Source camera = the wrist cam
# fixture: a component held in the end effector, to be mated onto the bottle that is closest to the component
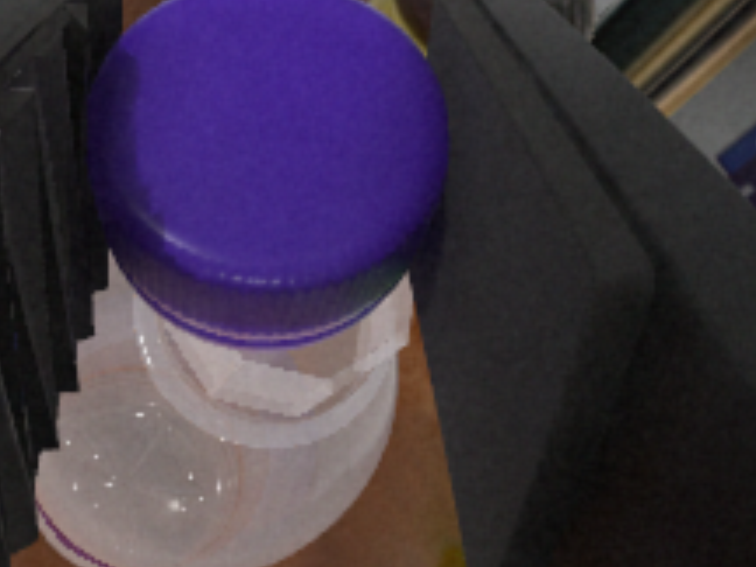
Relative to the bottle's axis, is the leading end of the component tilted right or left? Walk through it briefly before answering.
Leading end at (262, 203)
10 mm back along its center line: (266, 149)
If it were straight, that would be at (289, 154)
The difference has a component of 22.8 px left
At about 11.51 px/mm, that's 22.8 / 11.51 = 2.0 mm
Its back end leans asin(2.0 / 10) = 12° that way, so its leading end points right
Answer: Right
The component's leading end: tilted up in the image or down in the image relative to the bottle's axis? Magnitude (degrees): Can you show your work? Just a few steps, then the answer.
Leading end at (262, 203)
10 mm back along its center line: (266, 149)
If it were straight, that would be at (289, 154)
The difference has a component of 3.6 px up in the image
At about 10.41 px/mm, that's 3.6 / 10.41 = 0.3 mm
Its back end leans asin(0.3 / 10) = 2° that way, so its leading end points down in the image
Answer: Down, 2°
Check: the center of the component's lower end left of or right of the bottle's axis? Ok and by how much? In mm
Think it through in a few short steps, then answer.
Leading end at (262, 203), bottle at (304, 271)
Gap along the axis ≈ 3.9 mm
Pushed straight on, it lands at (253, 219)
Its miss has a component of 50.3 px left
Scale that way ≈ 9.91 px/mm
Offset = 50.3 / 9.91 = 5.1 mm
Answer: Left, 5.1 mm
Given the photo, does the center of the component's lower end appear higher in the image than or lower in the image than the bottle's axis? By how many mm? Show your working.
Leading end at (262, 203), bottle at (304, 271)
Gap along the axis ≈ 3.9 mm
Pushed straight on, it lands at (253, 219)
Its miss has a component of 48.0 px up in the image
Scale that way ≈ 9.42 px/mm
Offset = 48.0 / 9.42 = 5.1 mm
Answer: Higher, 5.1 mm
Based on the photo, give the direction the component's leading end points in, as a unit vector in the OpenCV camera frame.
[-0.03, 0.54, 0.84]
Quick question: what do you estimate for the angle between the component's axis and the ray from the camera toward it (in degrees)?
27°
